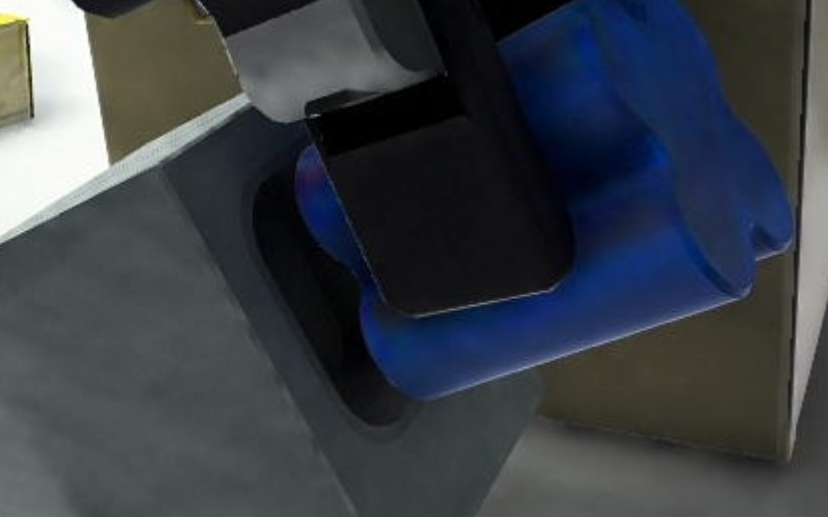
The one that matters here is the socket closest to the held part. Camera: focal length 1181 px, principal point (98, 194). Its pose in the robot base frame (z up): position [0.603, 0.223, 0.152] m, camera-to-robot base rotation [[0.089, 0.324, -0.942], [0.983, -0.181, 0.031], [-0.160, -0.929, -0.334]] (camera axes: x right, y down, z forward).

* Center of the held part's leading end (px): (402, 251)
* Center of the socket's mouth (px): (362, 268)
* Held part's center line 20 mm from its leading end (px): (537, 193)
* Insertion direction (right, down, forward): [-0.66, 0.34, 0.67]
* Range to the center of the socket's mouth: 16.5 cm
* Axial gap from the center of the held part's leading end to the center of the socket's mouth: 6.7 mm
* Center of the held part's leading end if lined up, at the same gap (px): (403, 253)
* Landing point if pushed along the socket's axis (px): (361, 266)
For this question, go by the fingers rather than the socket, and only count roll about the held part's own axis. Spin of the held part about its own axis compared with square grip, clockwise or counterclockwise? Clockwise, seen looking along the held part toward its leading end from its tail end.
Clockwise
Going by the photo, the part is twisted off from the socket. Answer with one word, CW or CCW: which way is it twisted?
CW
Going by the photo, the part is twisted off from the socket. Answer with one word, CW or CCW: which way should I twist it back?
CCW
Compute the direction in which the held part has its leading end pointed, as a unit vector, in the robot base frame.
[-0.56, -0.68, -0.47]
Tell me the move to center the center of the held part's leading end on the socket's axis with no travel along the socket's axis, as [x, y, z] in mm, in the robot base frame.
[0.1, 0.1, -0.3]
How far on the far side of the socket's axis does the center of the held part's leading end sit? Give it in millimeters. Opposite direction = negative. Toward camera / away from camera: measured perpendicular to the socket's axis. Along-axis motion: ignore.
0.0
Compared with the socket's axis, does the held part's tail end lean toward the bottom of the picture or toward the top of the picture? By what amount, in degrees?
3° up
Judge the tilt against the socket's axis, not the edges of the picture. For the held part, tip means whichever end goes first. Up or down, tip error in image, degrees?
Down 3°
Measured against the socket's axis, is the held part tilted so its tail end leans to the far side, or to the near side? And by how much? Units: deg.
1° to the near side
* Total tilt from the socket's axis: 3°
